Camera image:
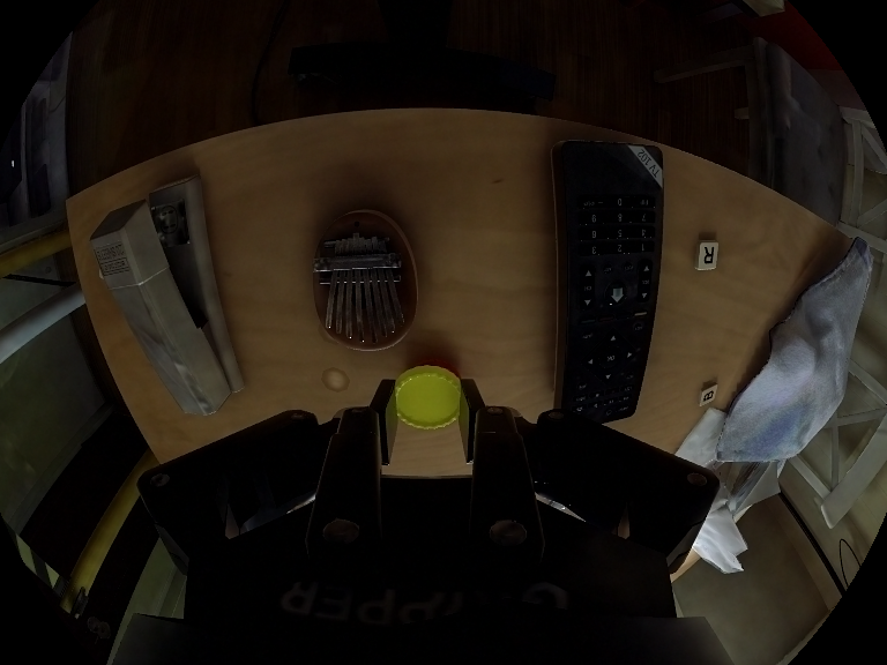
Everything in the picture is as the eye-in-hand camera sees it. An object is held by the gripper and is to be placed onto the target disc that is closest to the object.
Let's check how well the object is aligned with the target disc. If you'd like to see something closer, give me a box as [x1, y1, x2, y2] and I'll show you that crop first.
[340, 250, 550, 460]
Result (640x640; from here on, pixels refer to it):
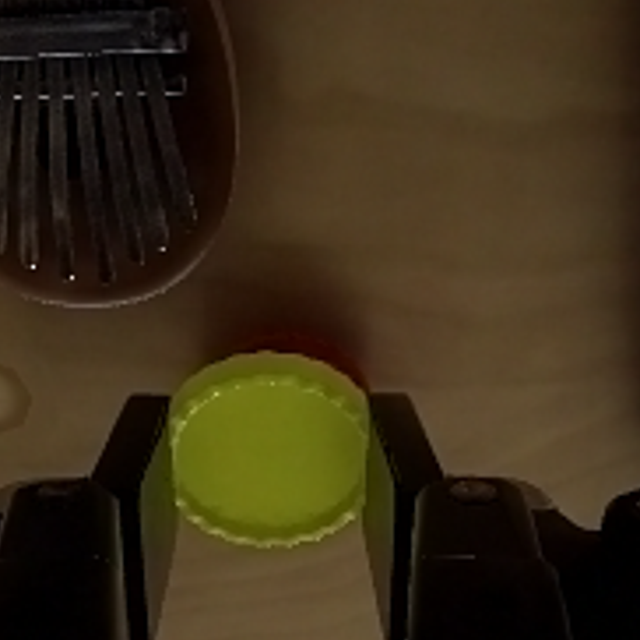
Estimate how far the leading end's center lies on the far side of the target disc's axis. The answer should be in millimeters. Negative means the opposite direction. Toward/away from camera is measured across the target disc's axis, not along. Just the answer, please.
-21.6
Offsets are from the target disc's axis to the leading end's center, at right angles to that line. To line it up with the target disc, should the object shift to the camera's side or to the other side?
the other side
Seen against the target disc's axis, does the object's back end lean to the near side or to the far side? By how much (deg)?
far side, 1 degree
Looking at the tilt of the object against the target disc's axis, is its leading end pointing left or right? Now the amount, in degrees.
0 degrees
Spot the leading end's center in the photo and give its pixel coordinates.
(269, 440)
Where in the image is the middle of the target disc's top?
(290, 426)
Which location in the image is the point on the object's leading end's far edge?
(271, 521)
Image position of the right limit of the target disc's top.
(376, 425)
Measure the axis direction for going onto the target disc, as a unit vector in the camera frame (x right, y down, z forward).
[-0.04, -0.45, 0.89]
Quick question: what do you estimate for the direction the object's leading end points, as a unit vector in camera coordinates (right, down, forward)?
[-0.03, -0.46, 0.89]
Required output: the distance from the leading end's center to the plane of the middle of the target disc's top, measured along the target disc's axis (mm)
32.5 mm
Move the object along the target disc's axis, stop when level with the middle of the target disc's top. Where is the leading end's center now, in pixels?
(270, 326)
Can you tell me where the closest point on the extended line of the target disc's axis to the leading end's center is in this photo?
(293, 548)
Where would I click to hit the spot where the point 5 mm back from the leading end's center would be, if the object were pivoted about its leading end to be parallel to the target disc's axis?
(269, 462)
